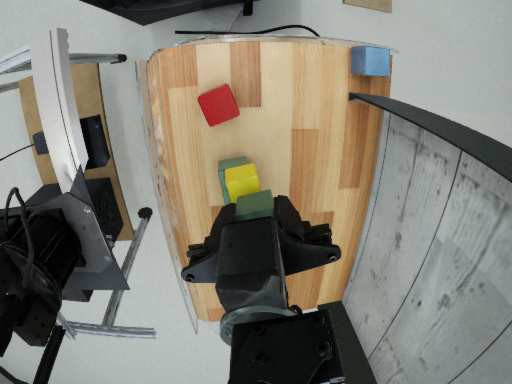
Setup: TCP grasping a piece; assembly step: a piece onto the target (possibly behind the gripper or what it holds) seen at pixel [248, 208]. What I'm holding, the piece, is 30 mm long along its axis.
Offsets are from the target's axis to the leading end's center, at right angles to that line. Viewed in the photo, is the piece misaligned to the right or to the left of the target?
Right

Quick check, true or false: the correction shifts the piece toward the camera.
False

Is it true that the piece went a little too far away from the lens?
No

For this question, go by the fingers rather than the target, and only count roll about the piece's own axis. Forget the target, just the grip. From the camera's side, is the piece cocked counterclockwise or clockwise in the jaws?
counterclockwise

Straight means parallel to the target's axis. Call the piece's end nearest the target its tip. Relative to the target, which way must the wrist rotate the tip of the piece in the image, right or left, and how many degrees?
Left, 6 degrees

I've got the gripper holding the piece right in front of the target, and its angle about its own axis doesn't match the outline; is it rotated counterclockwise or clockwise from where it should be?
It's rotated 3° counterclockwise from where it should be.

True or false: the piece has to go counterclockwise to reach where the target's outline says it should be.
False.

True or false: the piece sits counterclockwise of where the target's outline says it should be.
True.
